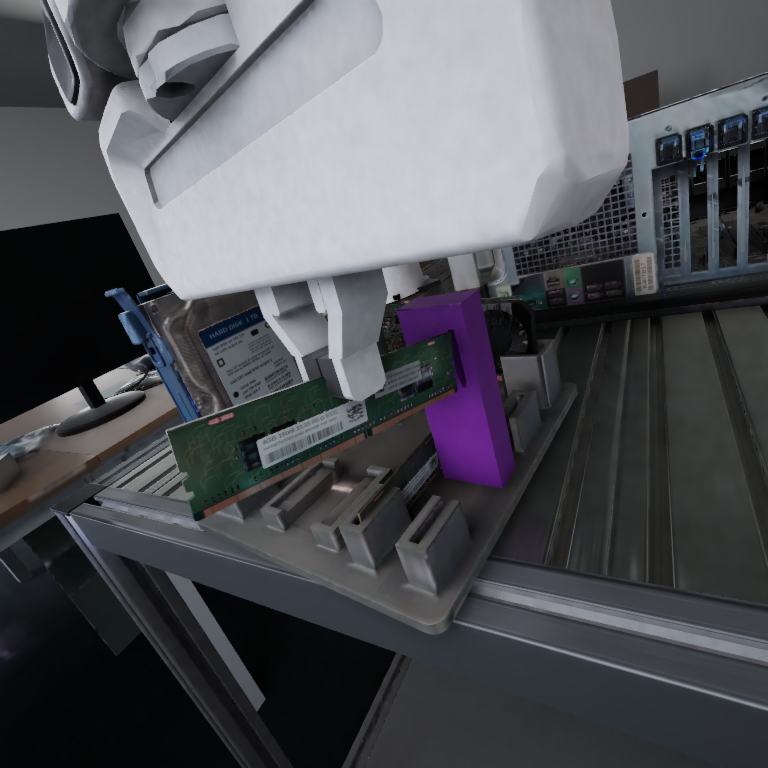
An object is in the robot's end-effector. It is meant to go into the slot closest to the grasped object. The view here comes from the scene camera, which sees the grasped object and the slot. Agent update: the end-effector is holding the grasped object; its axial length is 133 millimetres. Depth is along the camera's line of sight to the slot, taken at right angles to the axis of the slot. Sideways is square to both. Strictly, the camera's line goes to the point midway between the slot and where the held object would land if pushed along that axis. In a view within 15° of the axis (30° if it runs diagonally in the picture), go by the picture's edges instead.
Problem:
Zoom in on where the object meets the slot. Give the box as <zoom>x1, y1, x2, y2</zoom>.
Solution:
<zoom>250, 300, 510, 560</zoom>
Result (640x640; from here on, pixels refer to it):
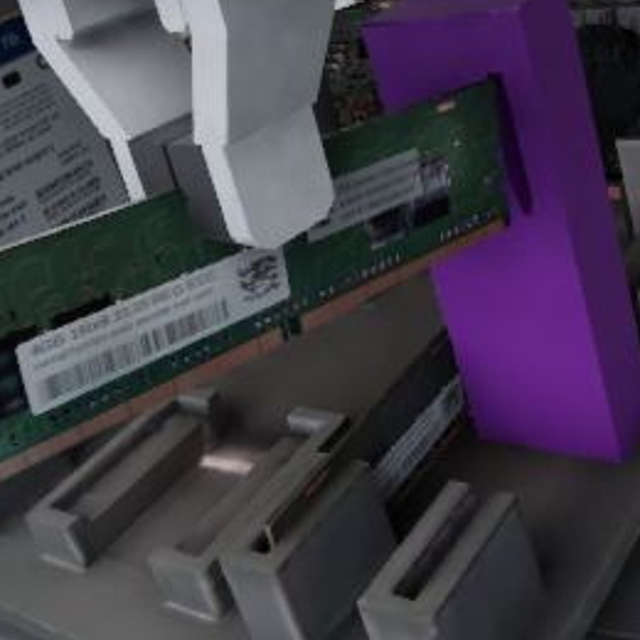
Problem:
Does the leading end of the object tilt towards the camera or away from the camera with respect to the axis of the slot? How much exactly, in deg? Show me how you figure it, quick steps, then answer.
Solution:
If it were straight, the object would be seen about 39° from end-on
It's seen about 41° from end-on
Its tail end leans 41 - 39 = 2° away from the camera, so its leading end points towards the camera
Final answer: 2° towards
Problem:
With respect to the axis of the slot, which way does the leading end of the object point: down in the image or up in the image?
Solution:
down
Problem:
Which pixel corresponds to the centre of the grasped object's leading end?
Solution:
(499, 153)
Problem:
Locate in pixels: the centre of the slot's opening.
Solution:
(510, 146)
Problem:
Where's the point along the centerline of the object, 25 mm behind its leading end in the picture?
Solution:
(417, 187)
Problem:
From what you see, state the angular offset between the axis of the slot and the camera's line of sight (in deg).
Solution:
38
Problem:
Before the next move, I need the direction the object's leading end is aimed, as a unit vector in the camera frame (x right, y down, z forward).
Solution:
[0.72, -0.29, 0.63]
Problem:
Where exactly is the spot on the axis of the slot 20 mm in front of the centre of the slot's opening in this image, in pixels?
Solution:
(463, 190)
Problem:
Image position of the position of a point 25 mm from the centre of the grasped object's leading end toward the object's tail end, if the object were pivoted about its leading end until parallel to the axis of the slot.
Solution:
(438, 210)
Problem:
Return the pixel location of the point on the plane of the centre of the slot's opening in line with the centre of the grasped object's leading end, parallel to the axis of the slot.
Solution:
(509, 144)
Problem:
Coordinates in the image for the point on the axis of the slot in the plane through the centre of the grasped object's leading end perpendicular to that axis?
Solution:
(501, 154)
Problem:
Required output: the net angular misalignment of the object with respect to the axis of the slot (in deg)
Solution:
13
